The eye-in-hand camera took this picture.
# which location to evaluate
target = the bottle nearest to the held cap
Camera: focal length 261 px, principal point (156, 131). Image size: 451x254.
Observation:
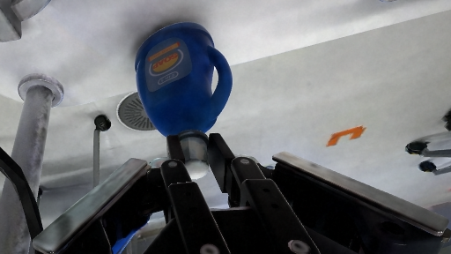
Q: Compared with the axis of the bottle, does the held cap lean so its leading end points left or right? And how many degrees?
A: Right, 4°

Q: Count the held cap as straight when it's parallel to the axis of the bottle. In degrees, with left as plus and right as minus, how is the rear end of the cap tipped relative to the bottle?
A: +4°

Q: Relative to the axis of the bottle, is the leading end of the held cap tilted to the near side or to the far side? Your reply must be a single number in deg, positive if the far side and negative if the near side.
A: +12

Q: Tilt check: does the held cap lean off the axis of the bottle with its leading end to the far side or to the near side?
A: Far side

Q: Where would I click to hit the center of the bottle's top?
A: (187, 131)

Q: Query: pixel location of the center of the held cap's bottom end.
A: (190, 143)

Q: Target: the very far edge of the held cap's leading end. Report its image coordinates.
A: (193, 155)

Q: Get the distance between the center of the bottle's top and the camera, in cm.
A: 18.7 cm

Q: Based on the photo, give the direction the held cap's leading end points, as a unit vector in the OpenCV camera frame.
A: [0.01, -0.67, 0.75]

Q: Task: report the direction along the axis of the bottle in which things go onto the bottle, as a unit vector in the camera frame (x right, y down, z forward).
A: [-0.11, -0.79, 0.60]

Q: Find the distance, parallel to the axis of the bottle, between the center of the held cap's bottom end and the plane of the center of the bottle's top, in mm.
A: 10.4 mm

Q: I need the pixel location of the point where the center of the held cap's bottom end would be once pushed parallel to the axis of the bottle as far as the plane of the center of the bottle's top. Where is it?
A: (187, 131)
